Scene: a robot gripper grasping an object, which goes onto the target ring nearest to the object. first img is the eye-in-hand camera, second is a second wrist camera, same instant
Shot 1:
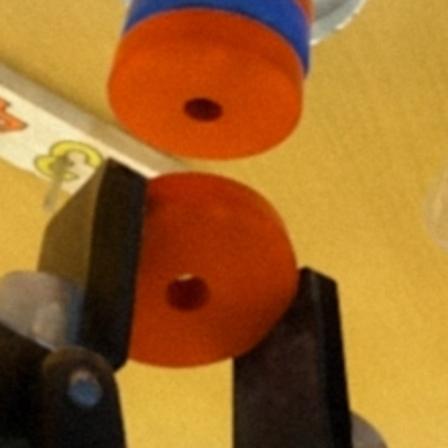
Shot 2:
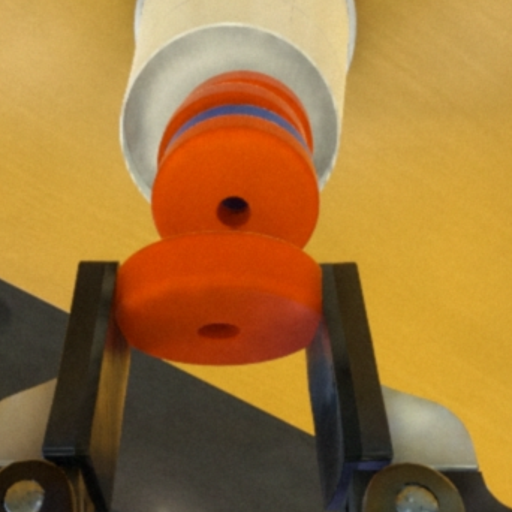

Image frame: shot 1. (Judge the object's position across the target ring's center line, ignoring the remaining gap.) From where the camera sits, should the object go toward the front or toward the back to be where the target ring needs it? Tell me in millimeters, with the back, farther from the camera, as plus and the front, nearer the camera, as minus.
-2.3 mm
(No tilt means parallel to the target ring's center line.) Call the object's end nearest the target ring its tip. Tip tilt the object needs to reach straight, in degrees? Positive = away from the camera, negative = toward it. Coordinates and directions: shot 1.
-26.0°
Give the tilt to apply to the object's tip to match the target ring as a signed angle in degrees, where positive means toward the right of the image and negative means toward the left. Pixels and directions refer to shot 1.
+10.5°
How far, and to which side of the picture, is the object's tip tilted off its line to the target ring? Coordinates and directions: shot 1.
10.5° to the left
